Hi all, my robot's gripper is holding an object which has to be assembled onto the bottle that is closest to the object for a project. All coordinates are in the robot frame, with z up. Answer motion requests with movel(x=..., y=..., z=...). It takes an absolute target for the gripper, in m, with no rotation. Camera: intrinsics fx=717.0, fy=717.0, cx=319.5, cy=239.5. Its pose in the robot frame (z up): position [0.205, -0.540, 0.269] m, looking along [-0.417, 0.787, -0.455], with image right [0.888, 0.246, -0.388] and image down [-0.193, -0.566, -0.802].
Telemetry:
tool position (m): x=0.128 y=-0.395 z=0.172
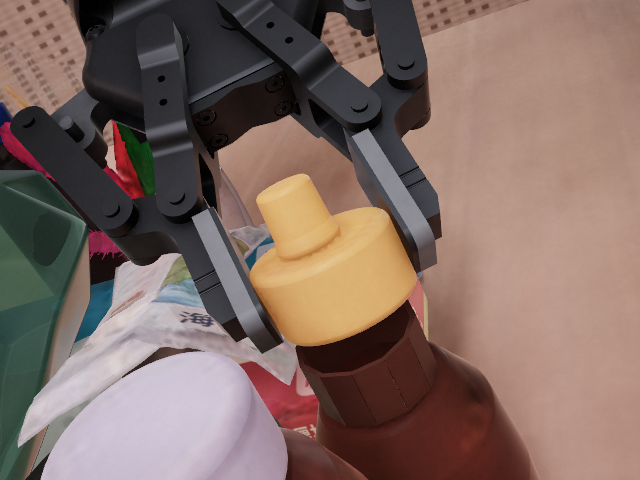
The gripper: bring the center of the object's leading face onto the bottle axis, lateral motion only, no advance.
movel(x=0.127, y=-0.398, z=0.172)
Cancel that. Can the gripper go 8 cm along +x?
movel(x=0.208, y=-0.395, z=0.172)
